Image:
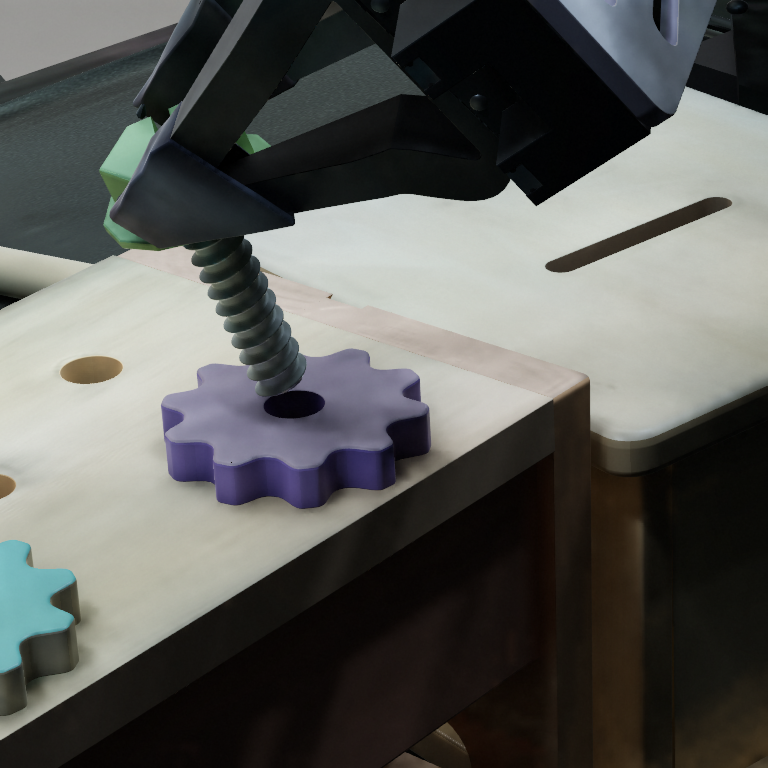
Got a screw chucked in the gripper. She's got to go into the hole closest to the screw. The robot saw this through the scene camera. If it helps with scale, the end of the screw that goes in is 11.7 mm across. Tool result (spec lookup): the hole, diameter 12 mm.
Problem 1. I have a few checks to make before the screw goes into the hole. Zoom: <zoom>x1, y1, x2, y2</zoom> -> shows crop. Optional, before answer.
<zoom>130, 150, 410, 430</zoom>
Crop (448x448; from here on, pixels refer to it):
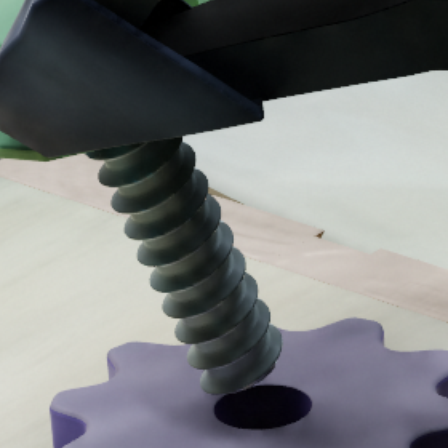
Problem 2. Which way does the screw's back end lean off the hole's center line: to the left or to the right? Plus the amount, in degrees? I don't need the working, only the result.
18 deg left
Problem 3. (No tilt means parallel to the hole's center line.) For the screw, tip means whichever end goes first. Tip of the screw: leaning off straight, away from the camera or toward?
Away
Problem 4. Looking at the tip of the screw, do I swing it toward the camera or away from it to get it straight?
Toward
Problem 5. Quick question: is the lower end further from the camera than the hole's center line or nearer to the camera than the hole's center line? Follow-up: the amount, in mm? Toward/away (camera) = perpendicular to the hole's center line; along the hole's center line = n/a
1.2 mm further
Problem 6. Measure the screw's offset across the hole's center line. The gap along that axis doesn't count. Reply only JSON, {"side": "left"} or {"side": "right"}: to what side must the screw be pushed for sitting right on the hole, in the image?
{"side": "right"}
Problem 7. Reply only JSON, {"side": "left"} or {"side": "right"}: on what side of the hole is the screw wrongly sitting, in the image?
{"side": "left"}
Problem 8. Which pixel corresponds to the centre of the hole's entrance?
(262, 406)
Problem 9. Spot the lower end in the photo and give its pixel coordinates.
(242, 373)
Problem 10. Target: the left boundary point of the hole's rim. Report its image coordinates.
(213, 410)
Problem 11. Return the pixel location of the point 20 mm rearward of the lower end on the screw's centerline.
(181, 246)
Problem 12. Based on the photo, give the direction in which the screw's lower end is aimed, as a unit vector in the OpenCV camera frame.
[0.35, 0.77, 0.54]
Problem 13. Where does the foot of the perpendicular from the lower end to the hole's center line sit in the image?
(260, 377)
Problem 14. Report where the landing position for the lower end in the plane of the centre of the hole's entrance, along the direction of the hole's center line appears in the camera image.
(245, 403)
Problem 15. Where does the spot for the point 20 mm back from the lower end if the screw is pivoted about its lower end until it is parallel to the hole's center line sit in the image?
(231, 225)
